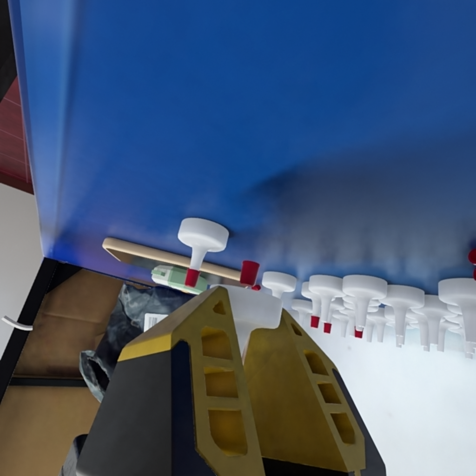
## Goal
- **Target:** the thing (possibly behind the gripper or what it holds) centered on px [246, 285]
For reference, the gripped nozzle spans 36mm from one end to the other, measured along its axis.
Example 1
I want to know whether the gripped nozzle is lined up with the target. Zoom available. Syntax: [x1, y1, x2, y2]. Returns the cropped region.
[210, 240, 310, 340]
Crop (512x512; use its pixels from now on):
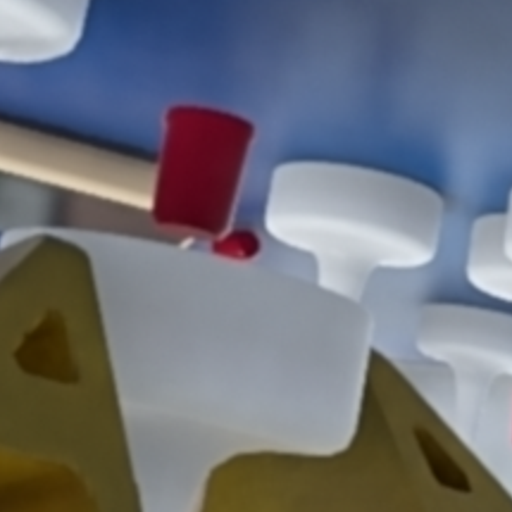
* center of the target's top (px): (187, 232)
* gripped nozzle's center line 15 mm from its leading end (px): (148, 459)
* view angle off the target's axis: 80°
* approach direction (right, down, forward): [0.21, -0.92, 0.32]
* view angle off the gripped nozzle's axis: 82°
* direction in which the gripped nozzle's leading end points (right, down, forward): [0.22, -0.92, 0.32]
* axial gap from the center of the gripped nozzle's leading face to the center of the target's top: 4 mm
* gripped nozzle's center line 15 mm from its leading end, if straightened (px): (149, 459)
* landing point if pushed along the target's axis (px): (196, 227)
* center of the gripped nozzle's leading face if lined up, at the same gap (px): (177, 282)
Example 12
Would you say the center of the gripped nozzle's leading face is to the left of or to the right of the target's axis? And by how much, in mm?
right, 1 mm
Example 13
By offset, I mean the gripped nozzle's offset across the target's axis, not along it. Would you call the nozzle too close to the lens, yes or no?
Yes
